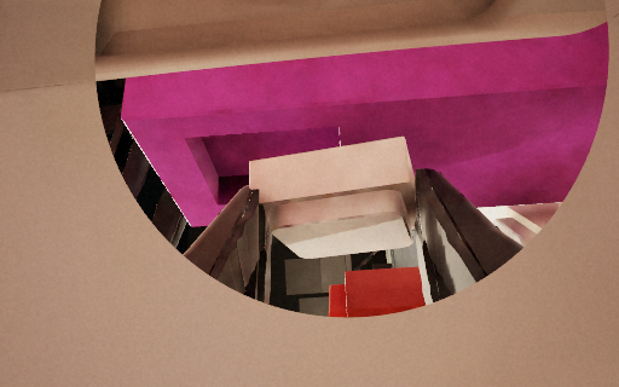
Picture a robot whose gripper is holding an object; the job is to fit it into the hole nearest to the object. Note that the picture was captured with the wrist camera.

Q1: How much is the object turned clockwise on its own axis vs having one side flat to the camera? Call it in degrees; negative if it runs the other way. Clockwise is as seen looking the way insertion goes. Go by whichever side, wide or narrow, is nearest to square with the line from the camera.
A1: -10

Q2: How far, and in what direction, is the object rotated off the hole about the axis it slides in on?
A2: 11 degrees counterclockwise

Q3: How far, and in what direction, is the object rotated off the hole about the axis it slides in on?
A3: 11 degrees counterclockwise

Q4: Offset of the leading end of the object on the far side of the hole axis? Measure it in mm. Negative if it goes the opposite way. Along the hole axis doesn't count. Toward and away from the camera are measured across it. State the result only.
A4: -6.3

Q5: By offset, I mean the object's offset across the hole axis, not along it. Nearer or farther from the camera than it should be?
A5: nearer

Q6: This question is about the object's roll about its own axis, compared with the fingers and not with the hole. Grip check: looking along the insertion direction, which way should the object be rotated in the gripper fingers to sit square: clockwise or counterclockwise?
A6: Clockwise

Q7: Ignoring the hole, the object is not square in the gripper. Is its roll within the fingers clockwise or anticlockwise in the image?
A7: Anticlockwise

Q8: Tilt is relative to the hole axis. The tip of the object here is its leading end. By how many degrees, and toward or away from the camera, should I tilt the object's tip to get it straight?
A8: 6 degrees, away from the camera.

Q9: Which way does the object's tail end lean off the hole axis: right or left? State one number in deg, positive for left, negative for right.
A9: -1

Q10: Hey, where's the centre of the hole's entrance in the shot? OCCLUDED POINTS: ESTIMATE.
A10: (271,170)

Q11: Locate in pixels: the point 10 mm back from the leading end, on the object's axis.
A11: (344,219)

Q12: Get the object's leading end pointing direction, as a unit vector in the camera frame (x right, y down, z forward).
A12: [-0.05, -0.93, 0.35]

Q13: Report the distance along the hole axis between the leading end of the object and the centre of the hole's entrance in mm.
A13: 5.9 mm

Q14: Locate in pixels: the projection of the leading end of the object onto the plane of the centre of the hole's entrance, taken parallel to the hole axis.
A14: (339,154)
